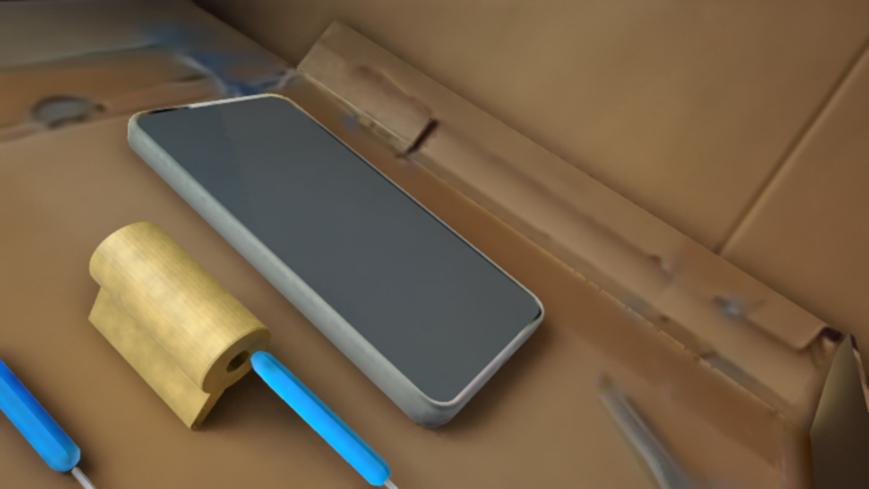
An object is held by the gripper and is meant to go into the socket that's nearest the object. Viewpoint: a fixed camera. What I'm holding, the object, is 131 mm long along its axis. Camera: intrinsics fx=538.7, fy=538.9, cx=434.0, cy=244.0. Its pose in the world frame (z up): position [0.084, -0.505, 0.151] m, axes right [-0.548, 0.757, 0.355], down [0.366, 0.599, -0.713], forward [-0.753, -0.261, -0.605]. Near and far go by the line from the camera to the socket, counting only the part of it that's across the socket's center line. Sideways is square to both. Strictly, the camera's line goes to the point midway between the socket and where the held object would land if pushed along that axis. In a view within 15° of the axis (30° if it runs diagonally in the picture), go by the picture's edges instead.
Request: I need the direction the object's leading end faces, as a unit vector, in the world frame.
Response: [-0.01, -1.00, -0.03]
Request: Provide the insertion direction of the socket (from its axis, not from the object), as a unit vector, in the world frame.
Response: [0.00, -1.00, 0.00]
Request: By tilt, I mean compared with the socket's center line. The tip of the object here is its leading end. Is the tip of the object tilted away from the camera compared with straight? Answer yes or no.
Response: yes
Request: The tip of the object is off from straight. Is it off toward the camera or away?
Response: away
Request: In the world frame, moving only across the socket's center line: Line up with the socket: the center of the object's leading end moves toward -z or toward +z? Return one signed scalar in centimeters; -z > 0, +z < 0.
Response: +0.05
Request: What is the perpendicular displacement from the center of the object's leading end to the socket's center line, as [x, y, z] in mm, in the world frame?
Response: [4.0, 0.0, -0.5]
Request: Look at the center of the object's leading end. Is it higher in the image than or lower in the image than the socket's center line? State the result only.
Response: higher
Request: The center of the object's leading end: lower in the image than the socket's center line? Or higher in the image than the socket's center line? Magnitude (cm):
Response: higher, 0.37 cm
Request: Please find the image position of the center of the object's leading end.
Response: [255, 355]
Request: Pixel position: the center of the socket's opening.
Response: [238, 361]
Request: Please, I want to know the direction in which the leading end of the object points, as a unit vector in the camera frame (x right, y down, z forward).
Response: [-0.76, -0.58, 0.29]
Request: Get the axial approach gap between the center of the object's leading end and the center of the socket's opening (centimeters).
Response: 0.14 cm
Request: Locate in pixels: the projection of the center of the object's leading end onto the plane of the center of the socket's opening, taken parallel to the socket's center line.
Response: [251, 351]
